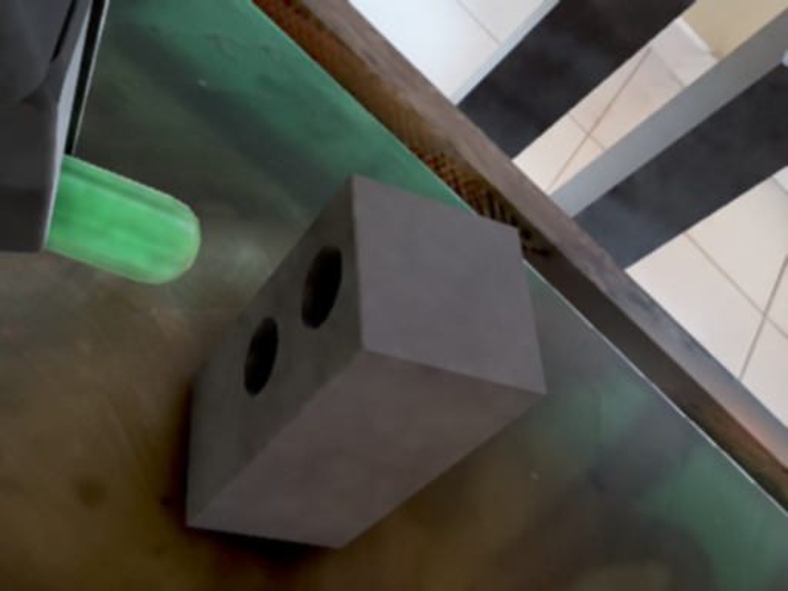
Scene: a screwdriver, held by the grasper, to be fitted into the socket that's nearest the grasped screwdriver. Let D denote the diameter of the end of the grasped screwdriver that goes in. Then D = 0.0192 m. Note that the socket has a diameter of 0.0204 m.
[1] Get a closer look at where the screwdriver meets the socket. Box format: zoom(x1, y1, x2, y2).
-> zoom(0, 60, 430, 490)
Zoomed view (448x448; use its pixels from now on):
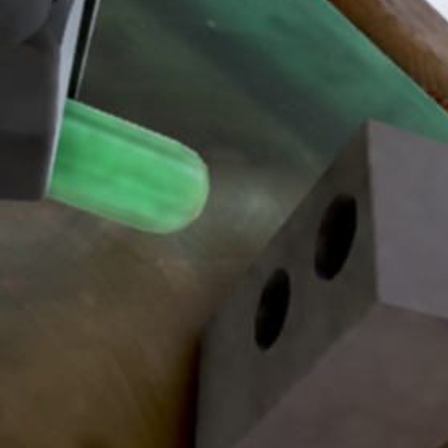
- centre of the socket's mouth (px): [334, 236]
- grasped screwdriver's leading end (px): [202, 201]
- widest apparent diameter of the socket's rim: 93 px
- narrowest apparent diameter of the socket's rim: 36 px
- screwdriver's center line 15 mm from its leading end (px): [133, 175]
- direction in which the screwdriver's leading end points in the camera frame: [0.83, 0.32, 0.45]
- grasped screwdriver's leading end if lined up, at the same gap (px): [203, 200]
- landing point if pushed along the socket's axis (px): [333, 237]
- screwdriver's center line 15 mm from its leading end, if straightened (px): [131, 181]
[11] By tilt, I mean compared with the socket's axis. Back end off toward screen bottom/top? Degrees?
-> Toward screen top, 4.9°
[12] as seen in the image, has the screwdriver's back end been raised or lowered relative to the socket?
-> it's been raised.
